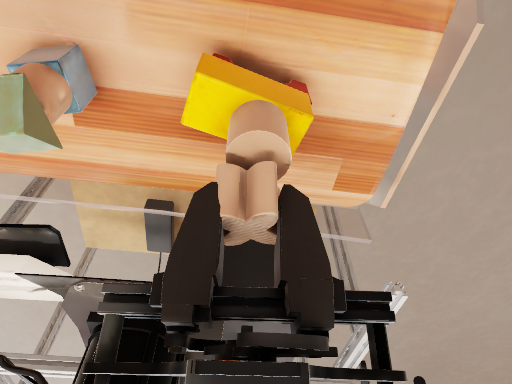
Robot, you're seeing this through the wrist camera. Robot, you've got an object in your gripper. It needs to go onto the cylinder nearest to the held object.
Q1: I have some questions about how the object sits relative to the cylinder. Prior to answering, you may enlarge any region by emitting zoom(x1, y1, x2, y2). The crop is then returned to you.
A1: zoom(160, 90, 330, 260)
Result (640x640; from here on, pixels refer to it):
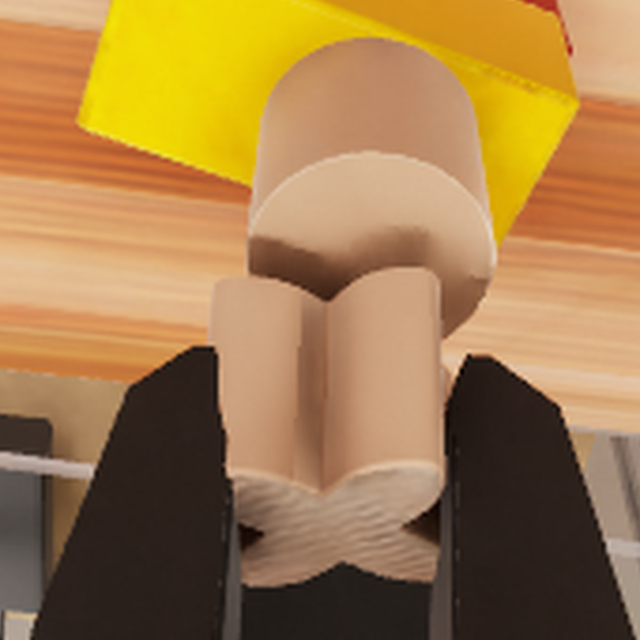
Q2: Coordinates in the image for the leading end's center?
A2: (339, 341)
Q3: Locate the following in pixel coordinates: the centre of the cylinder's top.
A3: (370, 264)
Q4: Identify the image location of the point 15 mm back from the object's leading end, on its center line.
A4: (336, 453)
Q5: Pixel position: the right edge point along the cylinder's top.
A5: (496, 264)
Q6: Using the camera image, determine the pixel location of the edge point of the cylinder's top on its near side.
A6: (371, 152)
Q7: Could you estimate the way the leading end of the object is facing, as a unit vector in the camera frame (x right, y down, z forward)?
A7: [0.01, -0.82, 0.57]
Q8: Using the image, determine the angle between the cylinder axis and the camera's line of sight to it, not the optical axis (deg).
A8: 34
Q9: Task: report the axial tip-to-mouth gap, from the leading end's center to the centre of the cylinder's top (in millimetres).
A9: 5.3
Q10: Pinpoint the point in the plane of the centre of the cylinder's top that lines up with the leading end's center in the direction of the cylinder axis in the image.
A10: (340, 314)
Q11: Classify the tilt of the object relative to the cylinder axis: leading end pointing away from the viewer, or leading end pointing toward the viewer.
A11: toward
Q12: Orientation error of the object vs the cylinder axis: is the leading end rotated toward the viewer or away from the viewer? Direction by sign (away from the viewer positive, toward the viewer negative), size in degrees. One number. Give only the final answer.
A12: -16
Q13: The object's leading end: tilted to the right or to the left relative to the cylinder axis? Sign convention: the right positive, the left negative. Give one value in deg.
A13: +1
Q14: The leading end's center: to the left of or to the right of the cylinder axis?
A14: left
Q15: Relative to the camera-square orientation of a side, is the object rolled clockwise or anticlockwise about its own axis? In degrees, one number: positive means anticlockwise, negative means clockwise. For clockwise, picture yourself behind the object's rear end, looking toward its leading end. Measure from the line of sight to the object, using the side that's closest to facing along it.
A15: +9
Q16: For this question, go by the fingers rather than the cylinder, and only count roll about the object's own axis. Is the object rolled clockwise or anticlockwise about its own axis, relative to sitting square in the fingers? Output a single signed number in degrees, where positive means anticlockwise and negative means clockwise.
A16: +10
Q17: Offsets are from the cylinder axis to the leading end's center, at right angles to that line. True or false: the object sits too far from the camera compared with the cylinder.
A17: True
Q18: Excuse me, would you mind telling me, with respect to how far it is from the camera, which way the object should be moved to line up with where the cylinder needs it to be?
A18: Nearer the camera
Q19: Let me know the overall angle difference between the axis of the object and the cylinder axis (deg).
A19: 16
